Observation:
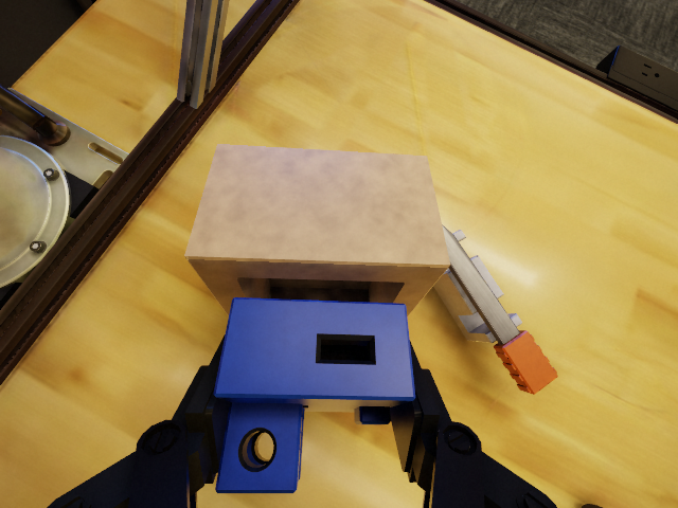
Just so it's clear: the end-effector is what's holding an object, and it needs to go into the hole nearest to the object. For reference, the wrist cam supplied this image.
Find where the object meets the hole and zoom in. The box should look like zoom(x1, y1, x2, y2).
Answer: zoom(130, 168, 470, 508)
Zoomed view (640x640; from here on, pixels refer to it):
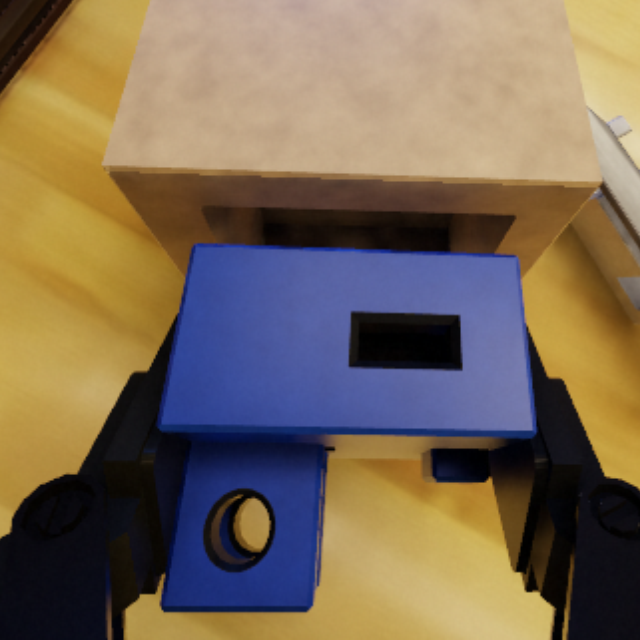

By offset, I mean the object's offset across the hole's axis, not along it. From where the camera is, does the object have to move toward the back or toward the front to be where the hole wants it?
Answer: back

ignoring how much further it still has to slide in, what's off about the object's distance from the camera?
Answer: it's too close

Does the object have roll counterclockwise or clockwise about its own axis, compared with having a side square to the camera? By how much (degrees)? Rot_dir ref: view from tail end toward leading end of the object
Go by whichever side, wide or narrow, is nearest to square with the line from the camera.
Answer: 0 deg

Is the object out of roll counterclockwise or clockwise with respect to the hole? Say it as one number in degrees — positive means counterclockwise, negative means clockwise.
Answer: 0

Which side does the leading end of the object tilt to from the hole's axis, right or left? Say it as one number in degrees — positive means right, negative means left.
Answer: 1
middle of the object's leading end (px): (355, 305)
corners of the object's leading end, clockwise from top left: (191, 241), (519, 252), (453, 344), (251, 338)
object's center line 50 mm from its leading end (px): (344, 548)
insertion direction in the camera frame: [0.00, -0.86, 0.51]
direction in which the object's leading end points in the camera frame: [0.01, -0.86, 0.50]
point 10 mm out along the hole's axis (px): (356, 313)
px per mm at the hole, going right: 3.7
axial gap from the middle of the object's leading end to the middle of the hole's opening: 10.5 mm
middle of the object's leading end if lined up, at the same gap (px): (356, 315)
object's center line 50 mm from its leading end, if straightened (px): (348, 548)
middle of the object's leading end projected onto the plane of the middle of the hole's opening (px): (356, 265)
